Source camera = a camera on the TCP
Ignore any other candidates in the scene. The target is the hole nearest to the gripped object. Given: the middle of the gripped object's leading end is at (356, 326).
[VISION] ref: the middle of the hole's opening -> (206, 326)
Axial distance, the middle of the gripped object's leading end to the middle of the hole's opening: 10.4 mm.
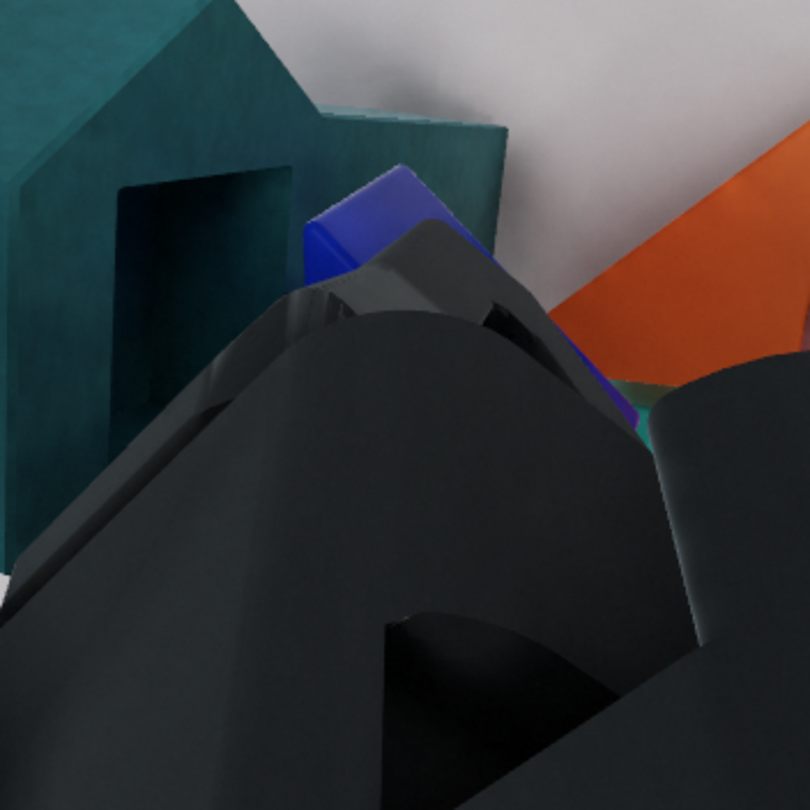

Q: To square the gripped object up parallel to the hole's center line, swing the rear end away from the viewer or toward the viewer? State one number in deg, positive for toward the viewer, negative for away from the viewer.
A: 6
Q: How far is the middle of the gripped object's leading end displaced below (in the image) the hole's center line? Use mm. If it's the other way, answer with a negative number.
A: -3.0
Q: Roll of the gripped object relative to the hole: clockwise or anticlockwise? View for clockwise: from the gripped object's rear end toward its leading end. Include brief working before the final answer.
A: Across its leading end, its midline runs from (351, 189) to (360, 453)
Matched to the hole, that would run from (356, 187) to (355, 457)
So it's rolled about 6° anticlockwise
=> anticlockwise
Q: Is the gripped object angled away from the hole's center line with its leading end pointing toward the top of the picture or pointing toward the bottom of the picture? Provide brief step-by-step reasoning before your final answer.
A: Leading end at (356, 326)
20 mm back along its center line: (555, 340)
If it were straight, that would be at (546, 365)
The difference has a component of 26.4 px toward the top of the picture
At about 10.6 px/mm, that's 26.4 / 10.6 = 2.5 mm
Its rear end leans asin(2.5 / 20) = 7° that way, so its leading end points toward the bottom of the picture
=> down
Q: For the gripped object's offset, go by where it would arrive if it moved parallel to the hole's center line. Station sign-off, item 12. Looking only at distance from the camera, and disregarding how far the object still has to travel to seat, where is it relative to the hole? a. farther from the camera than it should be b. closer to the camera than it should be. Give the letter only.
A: a
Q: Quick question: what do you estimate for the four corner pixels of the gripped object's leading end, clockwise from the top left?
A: (299, 222), (394, 163), (399, 405), (313, 510)
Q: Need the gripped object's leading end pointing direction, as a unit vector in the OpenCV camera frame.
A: [-0.96, -0.08, 0.28]
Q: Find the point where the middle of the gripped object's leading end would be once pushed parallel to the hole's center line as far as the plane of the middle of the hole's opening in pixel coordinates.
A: (266, 307)
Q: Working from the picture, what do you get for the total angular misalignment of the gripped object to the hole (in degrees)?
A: 9
